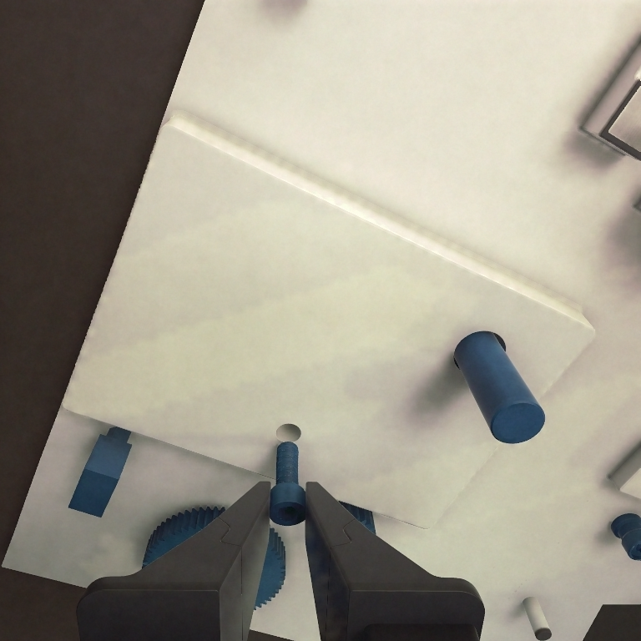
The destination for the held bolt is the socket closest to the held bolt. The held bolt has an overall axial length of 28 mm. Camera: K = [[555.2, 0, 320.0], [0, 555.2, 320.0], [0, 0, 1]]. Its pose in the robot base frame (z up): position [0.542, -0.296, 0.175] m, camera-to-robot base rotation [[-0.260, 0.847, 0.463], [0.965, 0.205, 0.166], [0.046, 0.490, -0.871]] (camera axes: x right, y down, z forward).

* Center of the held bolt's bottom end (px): [287, 449]
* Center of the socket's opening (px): [288, 433]
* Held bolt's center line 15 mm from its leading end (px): [287, 482]
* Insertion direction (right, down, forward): [-0.05, -0.49, 0.87]
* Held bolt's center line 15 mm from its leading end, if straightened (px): [287, 479]
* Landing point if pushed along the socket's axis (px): [287, 445]
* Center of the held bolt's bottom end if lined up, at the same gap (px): [288, 437]
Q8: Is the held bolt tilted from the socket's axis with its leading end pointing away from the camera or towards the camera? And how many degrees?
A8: 4 deg towards
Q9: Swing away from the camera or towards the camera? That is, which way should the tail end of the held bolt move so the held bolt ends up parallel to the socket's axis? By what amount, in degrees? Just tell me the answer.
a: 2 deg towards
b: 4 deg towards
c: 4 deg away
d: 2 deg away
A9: b
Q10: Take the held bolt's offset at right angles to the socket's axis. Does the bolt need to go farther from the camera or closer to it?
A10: Closer to the camera, by 6 mm.
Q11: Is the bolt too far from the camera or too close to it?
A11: Too far from the camera, by 6 mm.
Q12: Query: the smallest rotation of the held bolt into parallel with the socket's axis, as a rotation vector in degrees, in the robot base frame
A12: [1, -4, 0]
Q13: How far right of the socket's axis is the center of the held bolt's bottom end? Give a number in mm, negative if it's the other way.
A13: 0
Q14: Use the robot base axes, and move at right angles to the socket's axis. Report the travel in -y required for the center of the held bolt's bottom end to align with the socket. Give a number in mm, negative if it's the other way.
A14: 1
